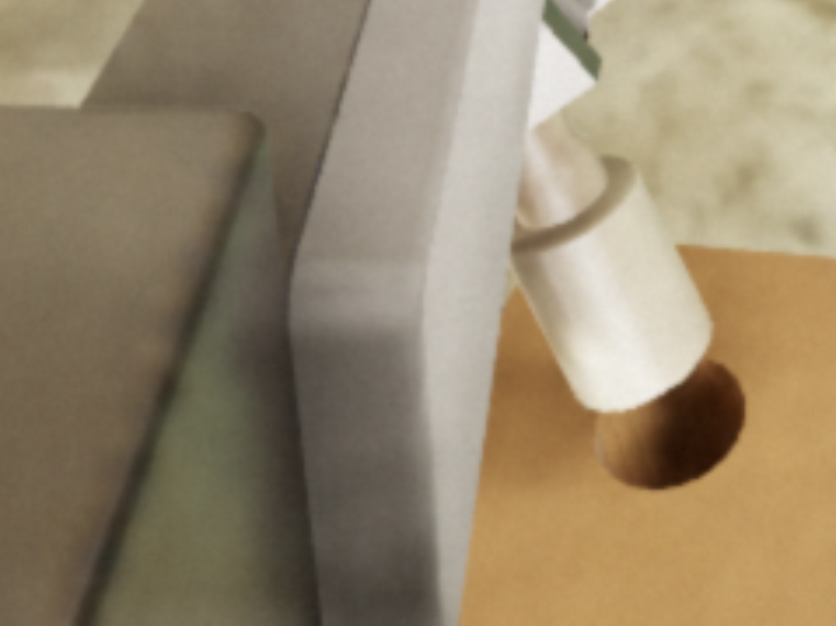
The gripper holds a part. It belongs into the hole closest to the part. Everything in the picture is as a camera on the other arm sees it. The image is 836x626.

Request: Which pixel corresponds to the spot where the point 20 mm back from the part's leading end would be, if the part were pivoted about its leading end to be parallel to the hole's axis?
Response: (586, 193)
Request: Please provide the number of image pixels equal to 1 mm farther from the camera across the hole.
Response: 8.6
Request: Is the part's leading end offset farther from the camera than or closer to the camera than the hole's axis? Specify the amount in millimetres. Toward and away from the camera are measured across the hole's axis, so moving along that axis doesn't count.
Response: 0 mm
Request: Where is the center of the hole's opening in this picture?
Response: (669, 419)
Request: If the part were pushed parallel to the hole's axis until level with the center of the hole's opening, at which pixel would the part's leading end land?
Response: (668, 424)
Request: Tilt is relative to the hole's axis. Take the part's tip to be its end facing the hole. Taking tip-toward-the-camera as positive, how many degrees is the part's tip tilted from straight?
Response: 15 degrees
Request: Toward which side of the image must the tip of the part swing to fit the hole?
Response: Left
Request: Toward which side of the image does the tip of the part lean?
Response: Right
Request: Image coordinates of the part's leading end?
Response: (644, 358)
